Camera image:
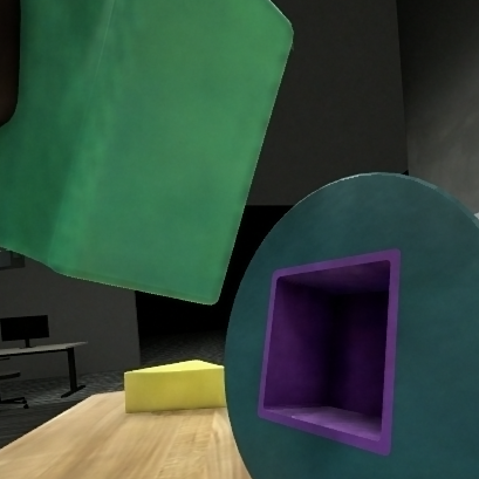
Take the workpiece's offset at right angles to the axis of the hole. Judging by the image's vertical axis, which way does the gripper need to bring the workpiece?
Down
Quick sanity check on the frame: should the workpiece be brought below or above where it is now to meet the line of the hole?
Below
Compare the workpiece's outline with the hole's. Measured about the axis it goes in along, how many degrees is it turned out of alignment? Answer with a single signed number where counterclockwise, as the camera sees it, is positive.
-16.9 degrees
